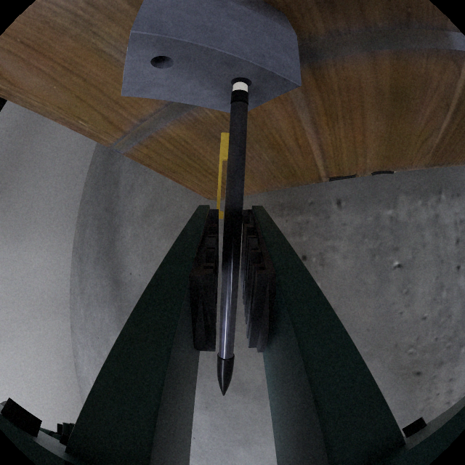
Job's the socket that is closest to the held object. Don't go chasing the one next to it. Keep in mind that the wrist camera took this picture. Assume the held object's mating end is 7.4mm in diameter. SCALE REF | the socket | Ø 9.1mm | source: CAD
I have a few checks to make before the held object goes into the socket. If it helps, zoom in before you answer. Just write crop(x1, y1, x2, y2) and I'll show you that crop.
crop(200, 50, 300, 150)
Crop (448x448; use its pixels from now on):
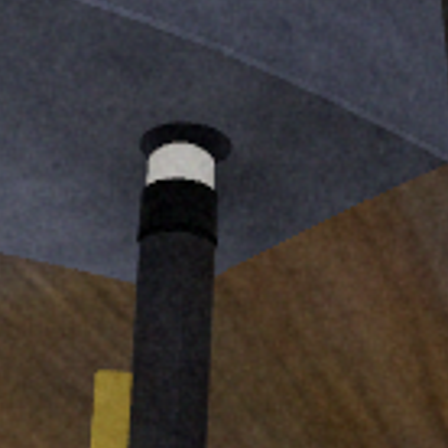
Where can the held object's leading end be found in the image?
[181, 156]
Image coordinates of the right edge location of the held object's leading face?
[214, 158]
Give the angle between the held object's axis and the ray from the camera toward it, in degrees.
56.0
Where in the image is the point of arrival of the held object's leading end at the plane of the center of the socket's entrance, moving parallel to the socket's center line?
[182, 137]
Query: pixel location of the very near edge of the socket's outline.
[186, 122]
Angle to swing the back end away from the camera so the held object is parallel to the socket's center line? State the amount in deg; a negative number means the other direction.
+2.6
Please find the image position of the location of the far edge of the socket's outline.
[184, 168]
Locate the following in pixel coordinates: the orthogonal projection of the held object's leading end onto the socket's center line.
[184, 164]
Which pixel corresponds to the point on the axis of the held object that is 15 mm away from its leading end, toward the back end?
[174, 287]
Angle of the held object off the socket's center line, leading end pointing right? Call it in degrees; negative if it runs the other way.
+0.5
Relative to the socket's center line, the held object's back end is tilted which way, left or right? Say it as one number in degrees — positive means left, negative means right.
+0.5
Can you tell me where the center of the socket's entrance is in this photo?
[185, 146]
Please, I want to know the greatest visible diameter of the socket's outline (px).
93
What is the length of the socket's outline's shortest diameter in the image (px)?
46
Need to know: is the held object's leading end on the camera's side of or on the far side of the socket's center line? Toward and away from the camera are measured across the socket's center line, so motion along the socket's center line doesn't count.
camera's side
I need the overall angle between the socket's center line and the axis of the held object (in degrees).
2.6
